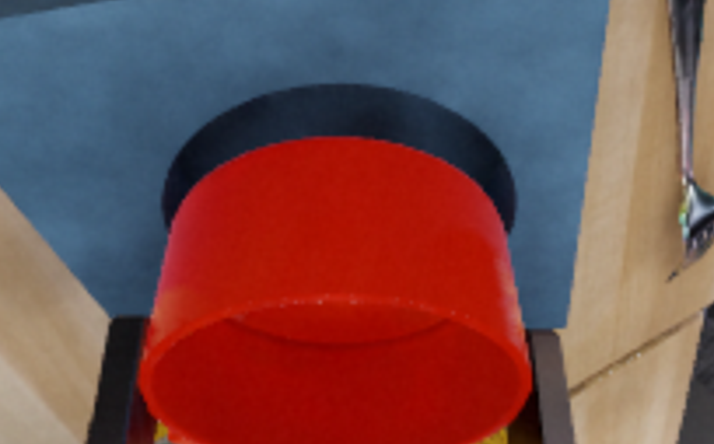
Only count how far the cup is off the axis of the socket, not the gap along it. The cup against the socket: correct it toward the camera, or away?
toward the camera
